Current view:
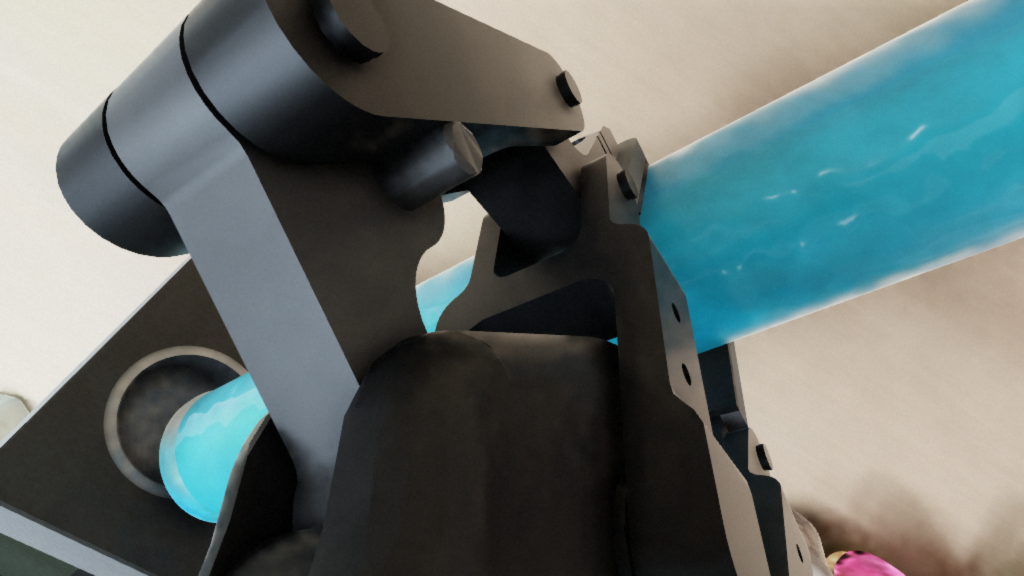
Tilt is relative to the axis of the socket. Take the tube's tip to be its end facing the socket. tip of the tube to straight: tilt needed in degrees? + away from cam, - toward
+7°
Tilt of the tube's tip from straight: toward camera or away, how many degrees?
Toward, 7°
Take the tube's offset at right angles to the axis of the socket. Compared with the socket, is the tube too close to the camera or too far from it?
Too far
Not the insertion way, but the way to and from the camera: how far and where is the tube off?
1.1 mm too far from the camera
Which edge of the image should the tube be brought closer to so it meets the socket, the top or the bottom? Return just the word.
top
